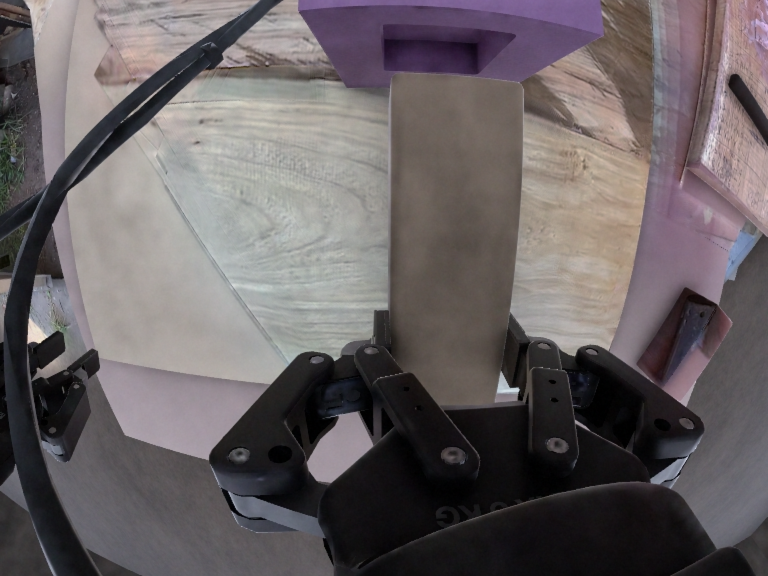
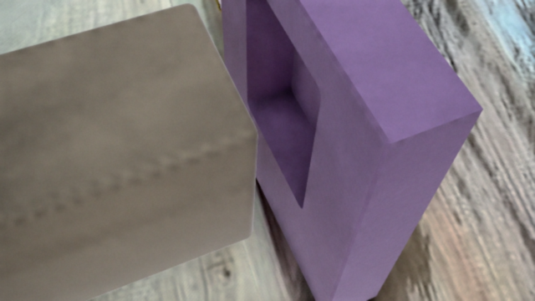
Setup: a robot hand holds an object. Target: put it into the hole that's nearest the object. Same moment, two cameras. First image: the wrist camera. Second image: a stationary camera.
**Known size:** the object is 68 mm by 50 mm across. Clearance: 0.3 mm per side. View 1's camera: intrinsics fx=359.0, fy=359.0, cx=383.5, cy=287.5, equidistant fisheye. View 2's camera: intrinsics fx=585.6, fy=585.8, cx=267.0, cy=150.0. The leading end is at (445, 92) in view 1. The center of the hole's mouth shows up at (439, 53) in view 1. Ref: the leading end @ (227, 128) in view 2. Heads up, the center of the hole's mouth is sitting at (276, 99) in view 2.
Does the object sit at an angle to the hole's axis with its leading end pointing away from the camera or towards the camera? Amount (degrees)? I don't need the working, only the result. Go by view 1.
away, 1°
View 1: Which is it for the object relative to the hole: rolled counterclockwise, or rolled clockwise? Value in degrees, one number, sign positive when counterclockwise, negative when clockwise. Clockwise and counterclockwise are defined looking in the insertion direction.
-1
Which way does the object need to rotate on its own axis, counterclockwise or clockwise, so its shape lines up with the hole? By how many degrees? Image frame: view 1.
counterclockwise, 1°
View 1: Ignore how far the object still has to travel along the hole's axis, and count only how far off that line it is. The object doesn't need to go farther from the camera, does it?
No, it doesn't.
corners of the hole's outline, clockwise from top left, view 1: (379, 24), (518, 34), (477, 74), (383, 70)
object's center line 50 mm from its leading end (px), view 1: (443, 199)
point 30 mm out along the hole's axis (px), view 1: (439, 116)
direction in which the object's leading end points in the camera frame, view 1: [0.00, -0.95, -0.32]
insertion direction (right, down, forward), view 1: [0.00, -0.94, -0.33]
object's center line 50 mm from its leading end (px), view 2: (69, 181)
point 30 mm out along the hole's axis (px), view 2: (188, 129)
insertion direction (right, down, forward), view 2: [0.92, -0.33, 0.23]
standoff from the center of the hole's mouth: 18 mm
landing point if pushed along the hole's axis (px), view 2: (279, 110)
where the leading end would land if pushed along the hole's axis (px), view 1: (444, 55)
